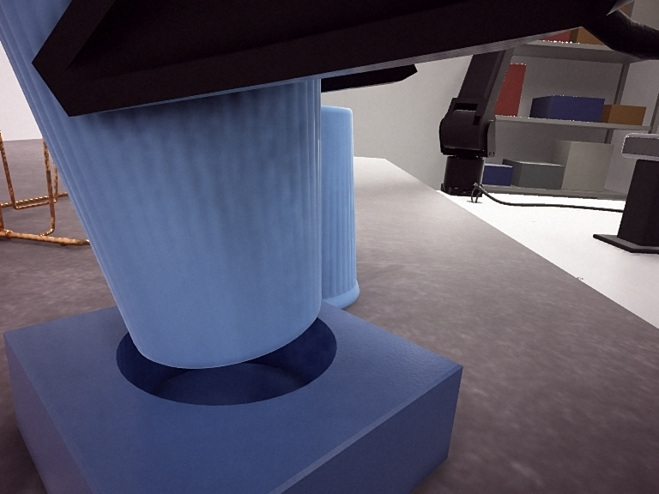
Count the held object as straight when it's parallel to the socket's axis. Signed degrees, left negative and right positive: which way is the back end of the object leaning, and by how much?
-10°
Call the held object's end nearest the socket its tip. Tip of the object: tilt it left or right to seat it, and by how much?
Left by 10°
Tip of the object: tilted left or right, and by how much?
Right by 10°
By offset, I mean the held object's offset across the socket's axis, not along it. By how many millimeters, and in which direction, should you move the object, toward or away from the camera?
2.8 mm toward the camera
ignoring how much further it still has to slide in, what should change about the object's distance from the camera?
make it closer
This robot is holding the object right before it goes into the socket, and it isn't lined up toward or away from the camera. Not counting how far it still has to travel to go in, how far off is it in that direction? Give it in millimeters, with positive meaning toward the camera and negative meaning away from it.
-2.8 mm
